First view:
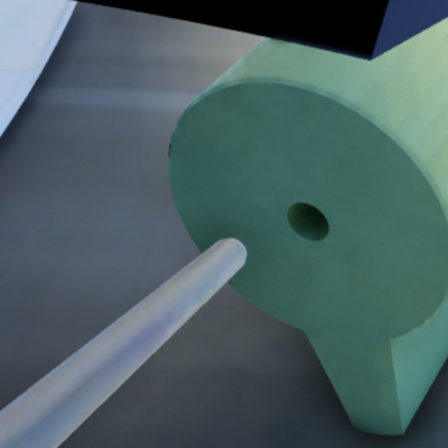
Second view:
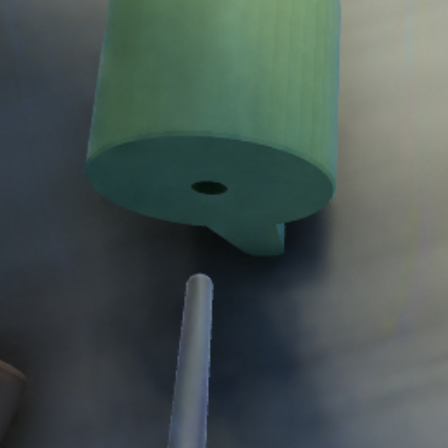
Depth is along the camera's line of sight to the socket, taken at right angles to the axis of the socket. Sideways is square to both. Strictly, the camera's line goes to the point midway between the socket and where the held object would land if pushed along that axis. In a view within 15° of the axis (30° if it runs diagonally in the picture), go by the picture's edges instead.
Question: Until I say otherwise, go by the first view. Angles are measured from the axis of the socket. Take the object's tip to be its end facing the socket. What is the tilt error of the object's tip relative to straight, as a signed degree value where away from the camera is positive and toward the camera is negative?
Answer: +9.2°

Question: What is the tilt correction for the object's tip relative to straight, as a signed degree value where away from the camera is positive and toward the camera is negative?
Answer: -9.2°

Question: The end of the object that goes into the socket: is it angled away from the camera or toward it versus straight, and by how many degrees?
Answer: Away from the camera, 9.2°

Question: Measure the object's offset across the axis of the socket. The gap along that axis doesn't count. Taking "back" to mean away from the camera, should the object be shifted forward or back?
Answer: back
